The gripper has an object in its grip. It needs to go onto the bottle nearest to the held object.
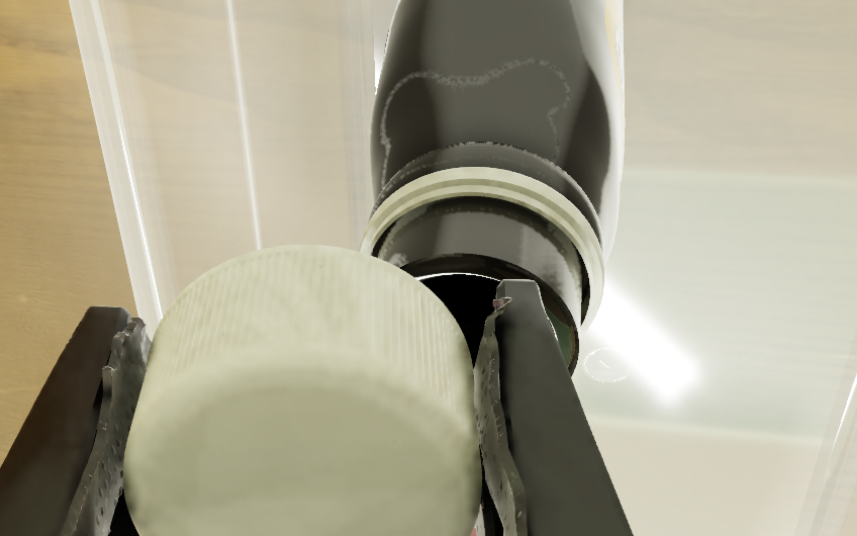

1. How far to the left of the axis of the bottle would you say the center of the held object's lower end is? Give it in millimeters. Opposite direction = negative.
14
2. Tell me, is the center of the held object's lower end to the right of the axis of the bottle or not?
No
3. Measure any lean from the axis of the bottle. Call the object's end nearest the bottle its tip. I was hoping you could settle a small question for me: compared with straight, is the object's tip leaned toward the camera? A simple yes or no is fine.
No
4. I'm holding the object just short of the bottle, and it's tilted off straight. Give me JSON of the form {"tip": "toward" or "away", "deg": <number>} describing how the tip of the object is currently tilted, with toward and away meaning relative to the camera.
{"tip": "away", "deg": 7}
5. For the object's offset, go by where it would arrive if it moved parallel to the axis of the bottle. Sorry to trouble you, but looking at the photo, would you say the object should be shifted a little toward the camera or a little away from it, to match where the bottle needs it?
away
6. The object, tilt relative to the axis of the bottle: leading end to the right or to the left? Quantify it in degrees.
Left, 9°
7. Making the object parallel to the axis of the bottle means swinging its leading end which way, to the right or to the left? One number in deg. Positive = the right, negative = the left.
9
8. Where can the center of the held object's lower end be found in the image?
(309, 384)
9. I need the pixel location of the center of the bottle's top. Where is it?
(465, 346)
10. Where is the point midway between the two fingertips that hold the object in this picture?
(310, 320)
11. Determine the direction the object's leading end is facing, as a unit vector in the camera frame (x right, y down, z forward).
[0.05, -0.54, 0.84]
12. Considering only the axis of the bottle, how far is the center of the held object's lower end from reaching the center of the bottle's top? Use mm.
21 mm
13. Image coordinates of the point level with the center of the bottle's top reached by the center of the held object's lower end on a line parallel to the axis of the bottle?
(353, 252)
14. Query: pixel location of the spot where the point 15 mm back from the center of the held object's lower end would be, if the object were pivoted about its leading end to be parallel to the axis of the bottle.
(268, 508)
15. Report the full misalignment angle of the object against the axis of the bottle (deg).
12°
